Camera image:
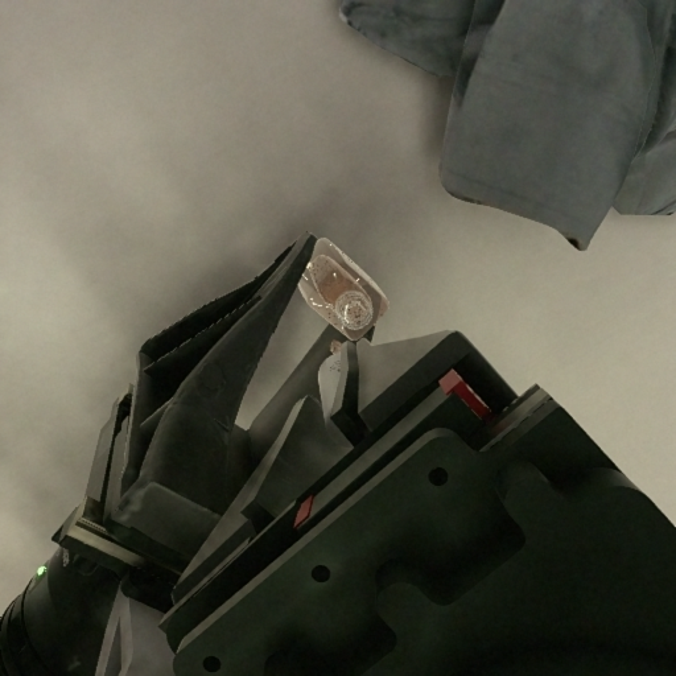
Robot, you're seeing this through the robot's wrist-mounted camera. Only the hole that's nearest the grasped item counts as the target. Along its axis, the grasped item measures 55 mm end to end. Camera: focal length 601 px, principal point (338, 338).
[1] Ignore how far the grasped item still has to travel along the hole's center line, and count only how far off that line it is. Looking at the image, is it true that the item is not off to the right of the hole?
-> Yes
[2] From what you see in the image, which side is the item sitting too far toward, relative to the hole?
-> The left
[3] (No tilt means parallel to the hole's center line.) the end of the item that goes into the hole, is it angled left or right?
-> right
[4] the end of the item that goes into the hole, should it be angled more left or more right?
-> left
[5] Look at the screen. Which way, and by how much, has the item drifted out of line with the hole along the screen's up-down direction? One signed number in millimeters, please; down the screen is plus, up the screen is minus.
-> +9 mm
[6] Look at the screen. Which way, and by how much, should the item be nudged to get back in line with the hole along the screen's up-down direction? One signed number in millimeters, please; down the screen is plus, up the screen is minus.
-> -9 mm
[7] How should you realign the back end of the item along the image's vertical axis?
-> Tilt it down
